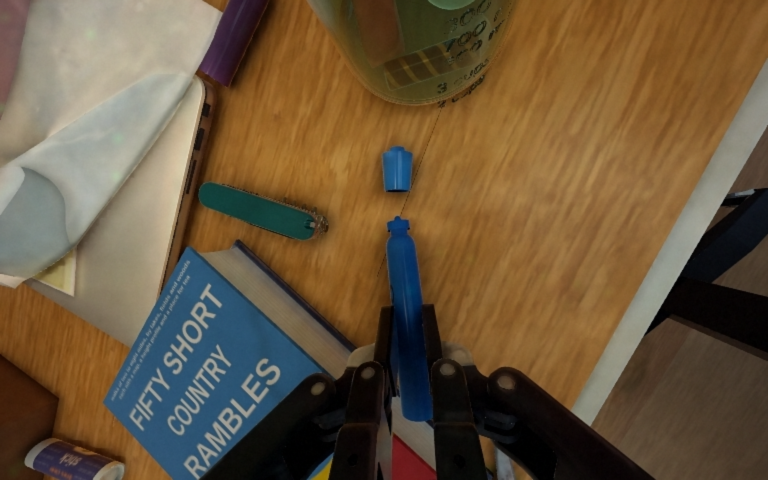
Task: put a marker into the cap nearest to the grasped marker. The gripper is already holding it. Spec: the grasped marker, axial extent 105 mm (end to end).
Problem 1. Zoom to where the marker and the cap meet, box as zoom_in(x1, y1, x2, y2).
zoom_in(330, 160, 470, 300)
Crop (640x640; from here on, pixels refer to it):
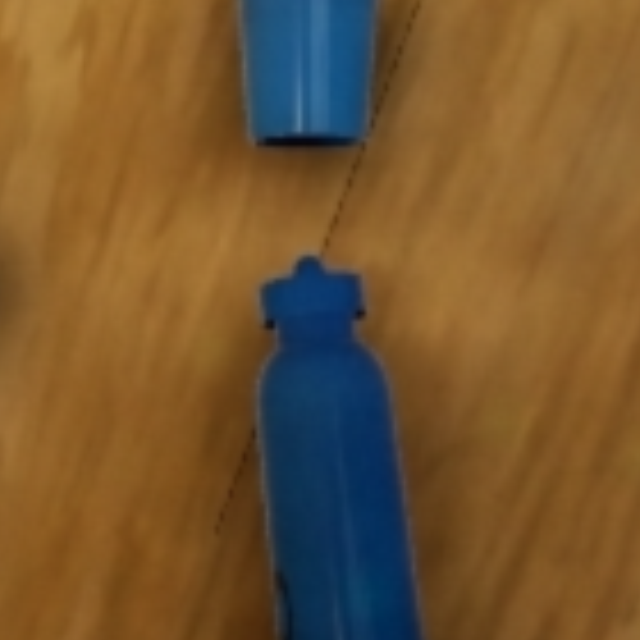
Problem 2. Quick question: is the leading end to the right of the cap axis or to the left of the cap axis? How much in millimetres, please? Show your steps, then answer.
Leading end at [307, 255], cap at [307, 141]
Gap along the axis ≈ 14.8 mm
Pushed straight in, it lands at [307, 135]
Its miss has a component of 0.1 px left
Scale that way ≈ 7.87 px/mm
Offset = 0.1 / 7.87 = 0.0 mm
Answer: 0.0 mm
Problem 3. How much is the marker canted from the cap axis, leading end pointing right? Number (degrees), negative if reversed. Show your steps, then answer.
Leading end at [307, 255]
30 mm back along its center line: [334, 495]
If it were straight, that would be at [306, 492]
The difference has a component of 27.2 px right
At about 8.05 px/mm, that's 27.2 / 8.05 = 3.4 mm
Its back end leans asin(3.4 / 30) = 7° that way, so its leading end points left
Answer: -7
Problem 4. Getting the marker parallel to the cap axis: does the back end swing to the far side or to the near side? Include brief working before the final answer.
If it were straight, the marker would be seen about 89° from end-on
It's seen about 78° from end-on
Its back end leans 89 - 78 = 11° to the near side, so its leading end points to the far side
Answer: Far side
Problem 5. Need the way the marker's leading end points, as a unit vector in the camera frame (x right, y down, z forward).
[-0.11, -0.99, 0.11]
